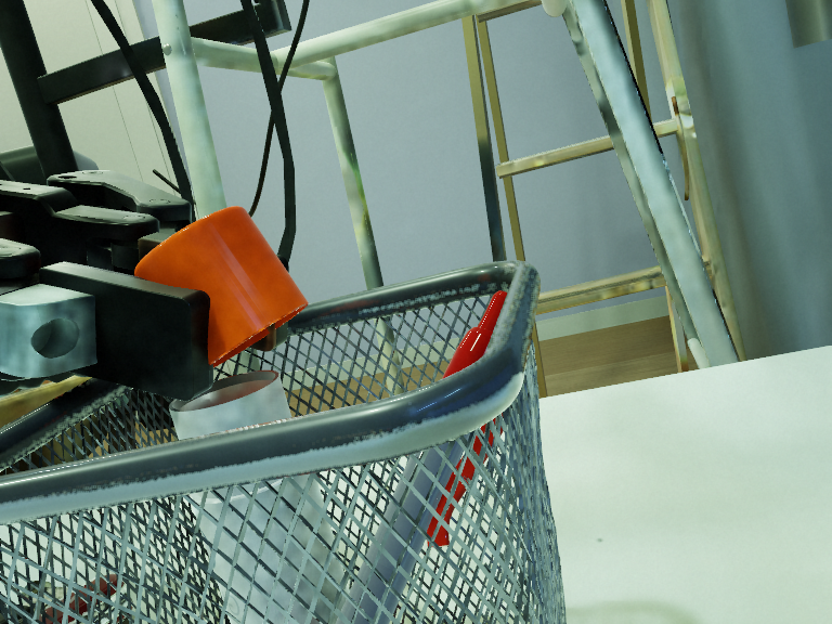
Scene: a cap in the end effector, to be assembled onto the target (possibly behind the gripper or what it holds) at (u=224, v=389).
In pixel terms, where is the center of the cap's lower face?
(255, 338)

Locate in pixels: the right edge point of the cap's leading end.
(309, 304)

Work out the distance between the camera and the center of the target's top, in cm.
17.8 cm

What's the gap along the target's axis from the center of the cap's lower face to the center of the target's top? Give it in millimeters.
8.4 mm

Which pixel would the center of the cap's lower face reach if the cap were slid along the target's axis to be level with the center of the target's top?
(266, 376)

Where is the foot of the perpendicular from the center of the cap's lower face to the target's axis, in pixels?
(212, 351)

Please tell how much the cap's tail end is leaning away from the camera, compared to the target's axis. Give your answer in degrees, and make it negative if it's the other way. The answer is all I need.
13

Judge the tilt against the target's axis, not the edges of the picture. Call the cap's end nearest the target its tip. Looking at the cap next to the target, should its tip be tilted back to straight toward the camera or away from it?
Its tip should be tilted back away from the camera.

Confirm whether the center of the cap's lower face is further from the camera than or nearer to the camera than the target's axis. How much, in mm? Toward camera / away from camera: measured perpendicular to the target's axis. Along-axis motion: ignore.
further, 0.2 mm

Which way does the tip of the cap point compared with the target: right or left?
Right

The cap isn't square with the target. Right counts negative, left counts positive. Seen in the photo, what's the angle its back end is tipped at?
16°

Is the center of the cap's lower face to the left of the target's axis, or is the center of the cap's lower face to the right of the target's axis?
right

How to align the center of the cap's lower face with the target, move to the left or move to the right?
left
